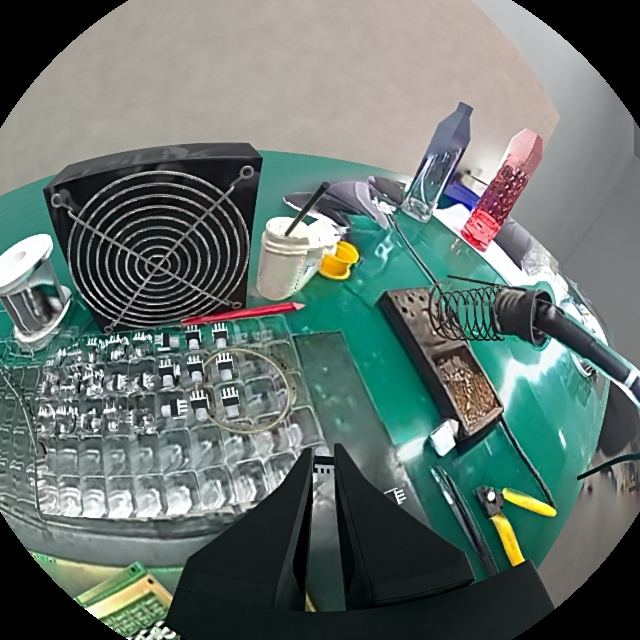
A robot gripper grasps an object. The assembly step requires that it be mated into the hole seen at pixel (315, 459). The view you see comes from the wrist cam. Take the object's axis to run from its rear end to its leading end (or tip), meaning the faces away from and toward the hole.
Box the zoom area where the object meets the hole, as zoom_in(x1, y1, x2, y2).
zoom_in(240, 400, 390, 550)
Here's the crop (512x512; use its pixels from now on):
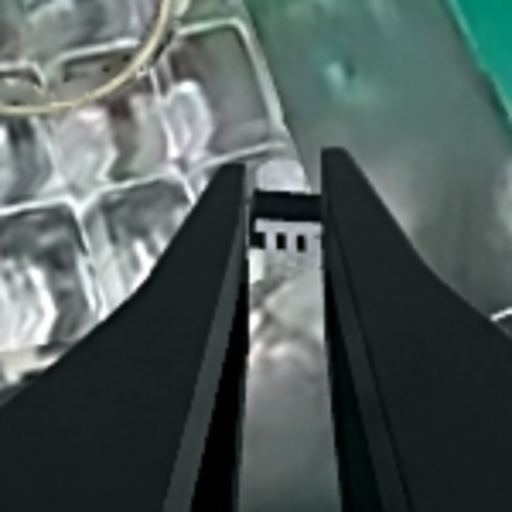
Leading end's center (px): (274, 235)
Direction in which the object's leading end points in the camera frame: [-0.22, 0.82, 0.53]
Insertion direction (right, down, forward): [-0.25, 0.63, 0.73]
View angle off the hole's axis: 16.5°
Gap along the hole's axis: 26.3 mm
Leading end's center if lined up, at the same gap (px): (300, 175)
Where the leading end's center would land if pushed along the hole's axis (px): (233, 254)

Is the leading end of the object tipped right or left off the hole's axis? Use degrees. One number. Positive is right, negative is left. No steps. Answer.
1.4

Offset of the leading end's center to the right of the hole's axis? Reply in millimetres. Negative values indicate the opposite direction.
-3.8

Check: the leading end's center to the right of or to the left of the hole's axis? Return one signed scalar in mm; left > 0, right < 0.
3.8

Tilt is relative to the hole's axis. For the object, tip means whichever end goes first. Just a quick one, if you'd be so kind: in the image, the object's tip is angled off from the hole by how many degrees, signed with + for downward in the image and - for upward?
+16.0°

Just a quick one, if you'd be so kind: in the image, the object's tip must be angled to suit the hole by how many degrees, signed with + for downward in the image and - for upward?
-16.0°

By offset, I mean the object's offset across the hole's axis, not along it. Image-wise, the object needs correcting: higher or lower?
Higher

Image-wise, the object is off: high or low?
Low

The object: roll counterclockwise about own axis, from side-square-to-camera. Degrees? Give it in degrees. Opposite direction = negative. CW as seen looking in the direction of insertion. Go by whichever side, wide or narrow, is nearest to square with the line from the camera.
27.6
